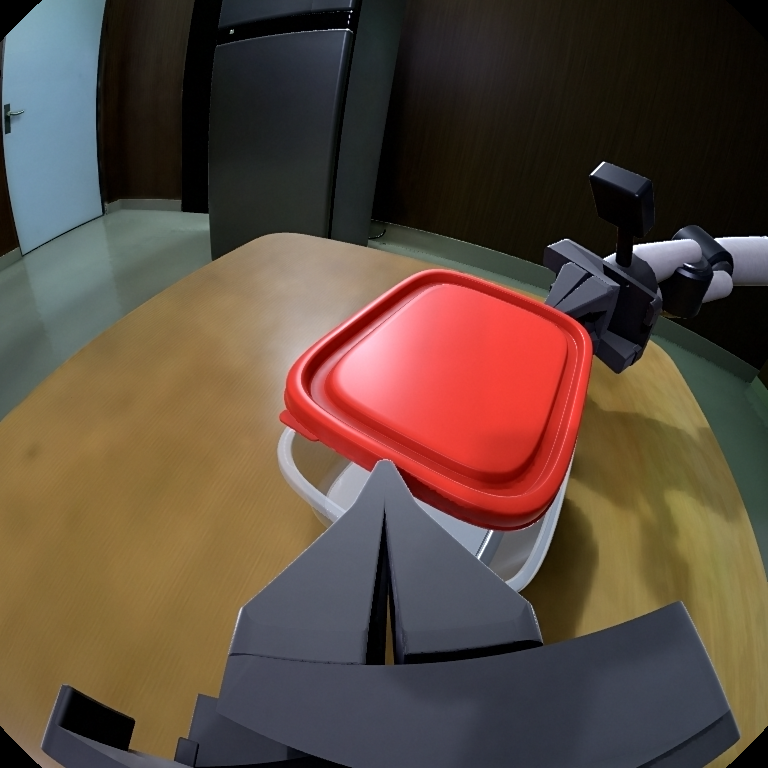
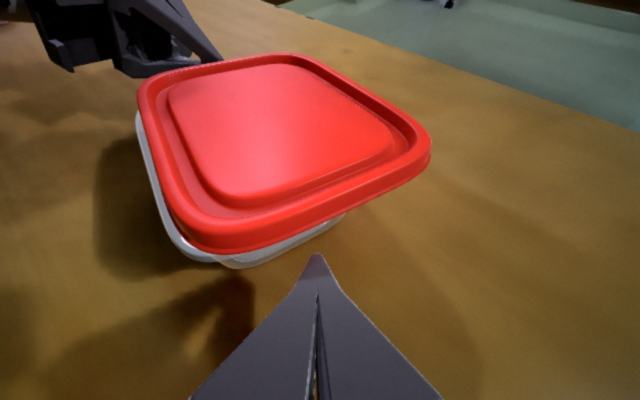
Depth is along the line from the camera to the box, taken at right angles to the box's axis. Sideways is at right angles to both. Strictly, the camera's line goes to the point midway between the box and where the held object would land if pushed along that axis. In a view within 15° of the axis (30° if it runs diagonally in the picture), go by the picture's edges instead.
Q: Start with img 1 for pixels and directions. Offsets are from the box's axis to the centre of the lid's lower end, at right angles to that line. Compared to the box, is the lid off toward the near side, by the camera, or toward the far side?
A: Toward the far side, 18.6 mm.
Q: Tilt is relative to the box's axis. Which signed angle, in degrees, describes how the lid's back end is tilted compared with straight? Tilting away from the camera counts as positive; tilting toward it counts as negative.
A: -4°
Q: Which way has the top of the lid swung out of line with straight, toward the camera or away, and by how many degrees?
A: Toward the camera, 4°
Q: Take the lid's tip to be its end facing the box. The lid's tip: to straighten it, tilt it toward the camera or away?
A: Toward, by 4°.
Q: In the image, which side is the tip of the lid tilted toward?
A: Right
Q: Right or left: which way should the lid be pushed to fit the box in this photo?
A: It should be pushed to the right.
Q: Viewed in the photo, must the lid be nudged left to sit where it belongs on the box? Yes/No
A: No
